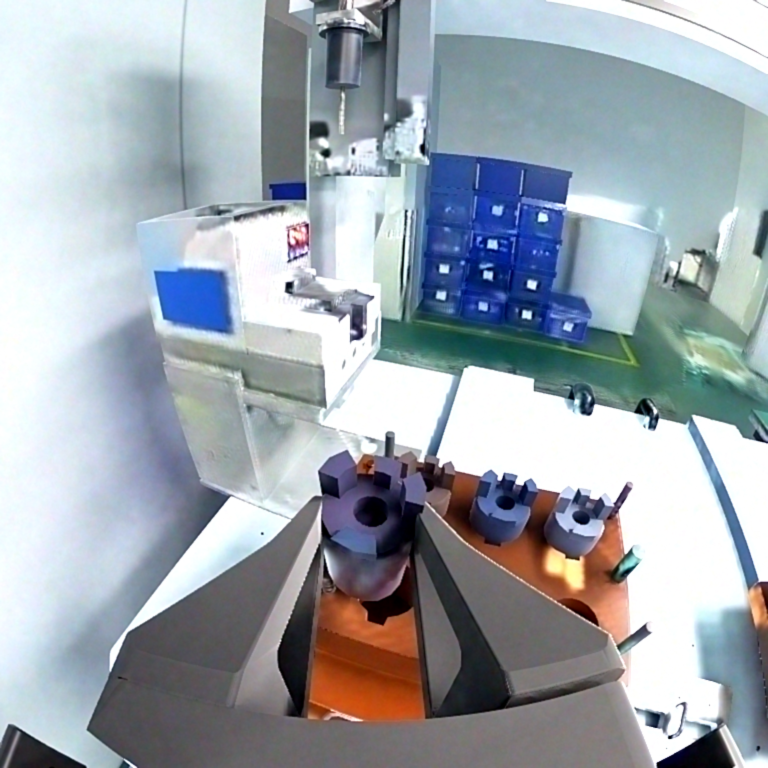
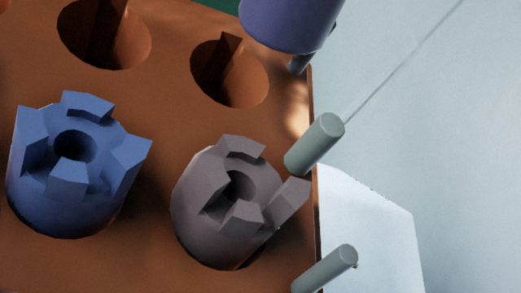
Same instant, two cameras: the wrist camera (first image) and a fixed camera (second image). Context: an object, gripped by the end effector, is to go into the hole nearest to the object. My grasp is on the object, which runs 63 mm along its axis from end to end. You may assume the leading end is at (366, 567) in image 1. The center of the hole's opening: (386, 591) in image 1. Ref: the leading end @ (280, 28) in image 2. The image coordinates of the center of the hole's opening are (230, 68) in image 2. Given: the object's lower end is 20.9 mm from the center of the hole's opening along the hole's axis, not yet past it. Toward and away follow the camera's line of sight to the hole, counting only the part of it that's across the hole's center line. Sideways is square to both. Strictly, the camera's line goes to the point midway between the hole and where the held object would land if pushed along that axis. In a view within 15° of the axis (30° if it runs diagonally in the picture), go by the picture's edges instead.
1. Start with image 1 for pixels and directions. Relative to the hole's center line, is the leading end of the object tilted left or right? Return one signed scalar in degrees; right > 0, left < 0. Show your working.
Leading end at (366, 567)
50 mm back along its center line: (368, 512)
If it were straight, that would be at (366, 484)
The difference has a component of 3.7 px right
At about 3.44 px/mm, that's 3.7 / 3.44 = 1.1 mm
Its back end leans asin(1.1 / 50) = 1° that way, so its leading end points left
=> -1
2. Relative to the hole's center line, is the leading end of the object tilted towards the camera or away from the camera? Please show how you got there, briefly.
Leading end at (366, 567)
50 mm back along its center line: (368, 512)
If it were straight, that would be at (366, 484)
The difference has a component of 25.6 px towards the camera
At about 2.58 px/mm, that's 25.6 / 2.58 = 9.9 mm
Its back end leans asin(9.9 / 50) = 11° that way, so its leading end points away from the camera
=> away
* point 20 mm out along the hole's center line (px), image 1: (388, 569)
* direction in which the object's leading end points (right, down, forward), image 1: [-0.05, 0.72, 0.69]
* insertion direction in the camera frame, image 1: [-0.03, 0.84, 0.53]
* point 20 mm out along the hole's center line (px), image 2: (254, 28)
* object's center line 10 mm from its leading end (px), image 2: (291, 2)
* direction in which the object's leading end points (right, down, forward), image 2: [-0.34, 0.69, 0.64]
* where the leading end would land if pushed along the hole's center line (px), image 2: (253, 70)
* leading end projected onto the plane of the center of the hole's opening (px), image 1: (366, 590)
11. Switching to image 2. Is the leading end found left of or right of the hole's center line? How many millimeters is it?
right, 6.8 mm
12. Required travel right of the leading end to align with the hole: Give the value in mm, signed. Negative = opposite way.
-6.8
